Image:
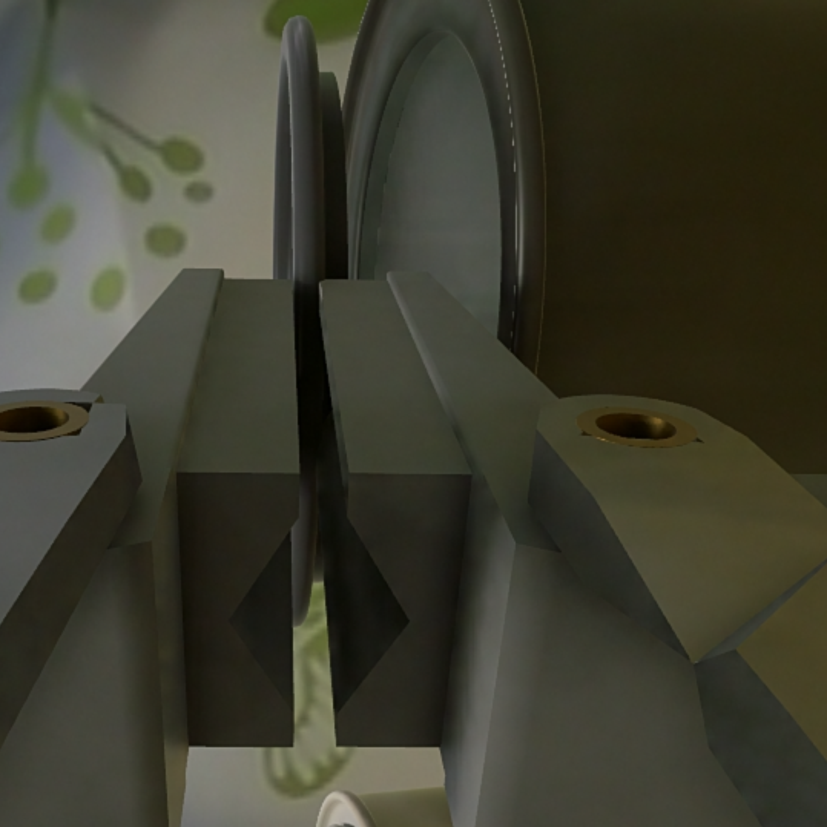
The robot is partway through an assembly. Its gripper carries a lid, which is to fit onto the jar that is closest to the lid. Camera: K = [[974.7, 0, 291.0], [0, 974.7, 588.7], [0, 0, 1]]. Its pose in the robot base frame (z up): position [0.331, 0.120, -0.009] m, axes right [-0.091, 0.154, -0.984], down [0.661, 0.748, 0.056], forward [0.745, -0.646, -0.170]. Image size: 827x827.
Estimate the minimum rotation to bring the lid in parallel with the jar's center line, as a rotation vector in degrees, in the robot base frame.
[-7, -3, 0]
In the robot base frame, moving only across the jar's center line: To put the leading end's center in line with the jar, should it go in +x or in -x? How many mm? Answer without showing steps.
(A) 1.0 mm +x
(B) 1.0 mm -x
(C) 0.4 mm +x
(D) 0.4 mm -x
B
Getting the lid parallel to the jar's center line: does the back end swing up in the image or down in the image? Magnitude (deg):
Down, 1°
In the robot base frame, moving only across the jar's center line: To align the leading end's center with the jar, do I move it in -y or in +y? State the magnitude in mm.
-y, 10.4 mm
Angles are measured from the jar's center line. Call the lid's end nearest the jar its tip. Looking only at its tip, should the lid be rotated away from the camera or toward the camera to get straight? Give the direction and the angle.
Away from the camera, 7°
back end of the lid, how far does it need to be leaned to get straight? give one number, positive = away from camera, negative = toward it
-7°
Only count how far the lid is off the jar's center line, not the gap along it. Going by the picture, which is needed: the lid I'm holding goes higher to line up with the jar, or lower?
higher
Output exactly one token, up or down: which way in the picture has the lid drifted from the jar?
down
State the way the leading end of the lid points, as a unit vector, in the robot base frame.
[-0.06, 0.12, -0.99]
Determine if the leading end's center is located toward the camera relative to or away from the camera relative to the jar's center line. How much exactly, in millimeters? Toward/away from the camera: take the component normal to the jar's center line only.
Toward, 8.2 mm
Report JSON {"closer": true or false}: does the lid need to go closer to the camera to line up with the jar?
{"closer": false}
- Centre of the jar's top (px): (392, 297)
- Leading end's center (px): (322, 341)
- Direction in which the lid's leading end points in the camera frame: [1.00, 0.00, 0.05]
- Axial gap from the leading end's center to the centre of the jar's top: 13.3 mm
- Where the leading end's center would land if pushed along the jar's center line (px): (406, 340)
